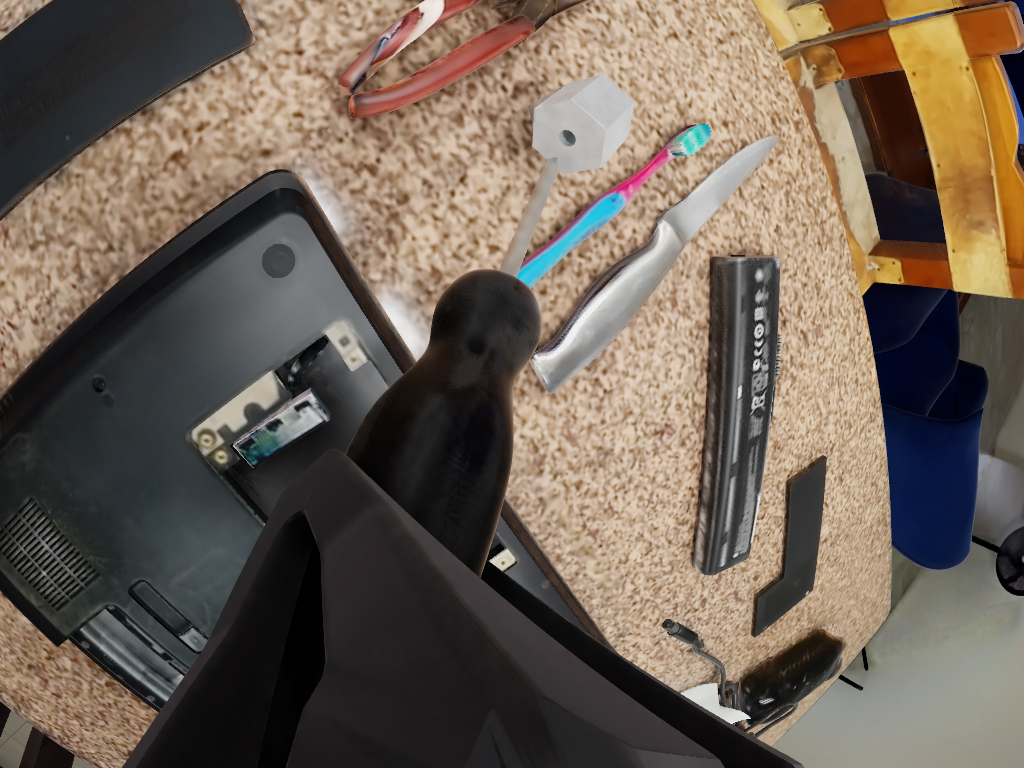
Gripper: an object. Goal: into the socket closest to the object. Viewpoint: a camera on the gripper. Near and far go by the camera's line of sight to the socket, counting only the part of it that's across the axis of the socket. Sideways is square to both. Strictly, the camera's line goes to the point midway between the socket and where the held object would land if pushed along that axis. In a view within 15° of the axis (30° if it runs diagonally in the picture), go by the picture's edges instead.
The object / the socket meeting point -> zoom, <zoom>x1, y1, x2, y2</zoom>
<zoom>480, 120, 590, 230</zoom>
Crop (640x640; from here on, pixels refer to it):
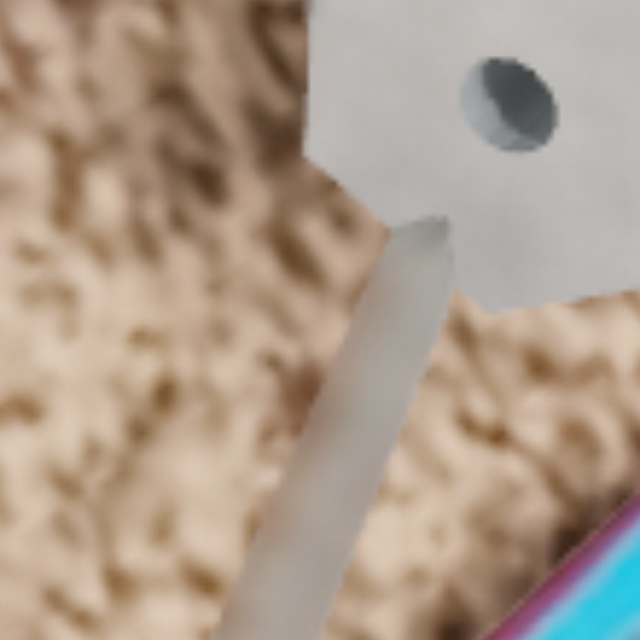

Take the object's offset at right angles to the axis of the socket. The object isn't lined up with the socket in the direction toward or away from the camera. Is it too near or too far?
Too far

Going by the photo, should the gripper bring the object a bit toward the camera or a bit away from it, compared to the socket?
A bit toward the camera, 7.0 mm.

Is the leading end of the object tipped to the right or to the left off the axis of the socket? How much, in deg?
10° left

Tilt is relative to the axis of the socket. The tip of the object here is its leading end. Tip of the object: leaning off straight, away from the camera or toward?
Away

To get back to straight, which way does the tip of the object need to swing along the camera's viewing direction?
Toward the camera

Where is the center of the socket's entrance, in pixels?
[508, 106]

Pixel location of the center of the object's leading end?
[439, 223]

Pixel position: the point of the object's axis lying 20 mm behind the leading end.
[376, 375]

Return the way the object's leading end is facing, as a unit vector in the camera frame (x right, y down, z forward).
[0.24, -0.77, 0.59]

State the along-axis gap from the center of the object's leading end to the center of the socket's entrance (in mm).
4.5

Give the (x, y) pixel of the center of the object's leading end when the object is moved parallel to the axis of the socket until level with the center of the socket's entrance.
[470, 192]
